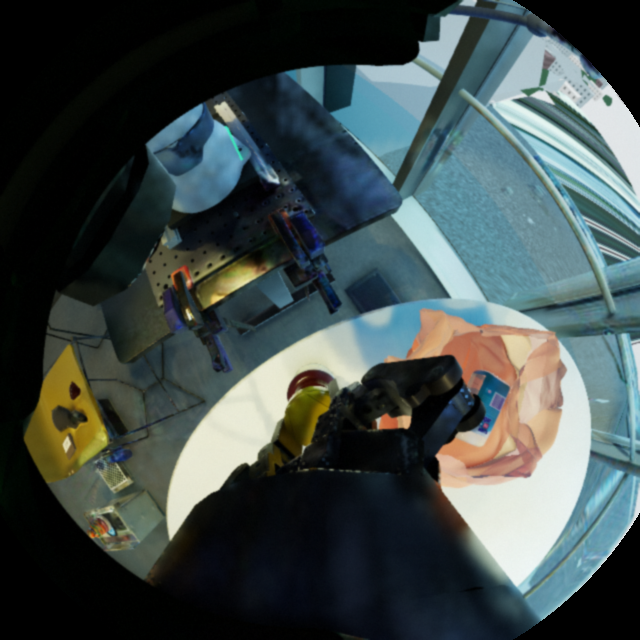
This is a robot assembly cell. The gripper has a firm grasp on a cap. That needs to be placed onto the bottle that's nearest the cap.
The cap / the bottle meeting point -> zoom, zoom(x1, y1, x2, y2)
zoom(260, 350, 360, 450)
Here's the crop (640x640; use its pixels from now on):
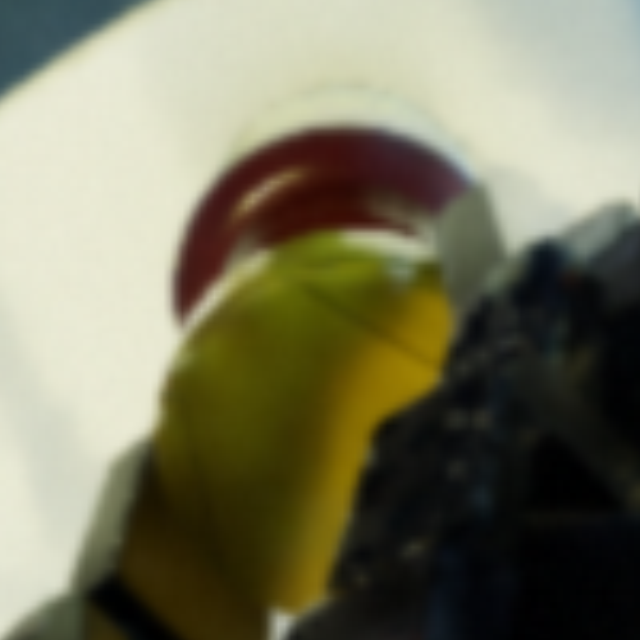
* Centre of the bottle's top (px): [346, 339]
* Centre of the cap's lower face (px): [351, 404]
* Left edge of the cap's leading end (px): [167, 404]
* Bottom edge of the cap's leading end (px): [351, 566]
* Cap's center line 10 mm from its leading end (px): [355, 439]
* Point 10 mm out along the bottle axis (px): [347, 358]
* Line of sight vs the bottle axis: 13°
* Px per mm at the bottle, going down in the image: 7.6
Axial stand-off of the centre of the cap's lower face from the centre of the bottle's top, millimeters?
Hard to tell from nearly end-on: roughly 18 to 41 mm. A look from the side would help.
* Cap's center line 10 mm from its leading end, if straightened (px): [352, 430]
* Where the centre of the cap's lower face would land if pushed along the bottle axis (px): [350, 341]
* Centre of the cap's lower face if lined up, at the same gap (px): [347, 402]
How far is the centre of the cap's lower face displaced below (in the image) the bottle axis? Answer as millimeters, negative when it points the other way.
0
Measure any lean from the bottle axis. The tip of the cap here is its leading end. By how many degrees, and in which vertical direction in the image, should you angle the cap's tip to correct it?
6° down
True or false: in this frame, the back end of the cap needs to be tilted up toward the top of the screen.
True
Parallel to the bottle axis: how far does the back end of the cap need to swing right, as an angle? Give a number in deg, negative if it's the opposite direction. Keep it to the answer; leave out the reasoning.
-2
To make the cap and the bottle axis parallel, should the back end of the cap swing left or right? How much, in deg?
2° left
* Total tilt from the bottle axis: 6°
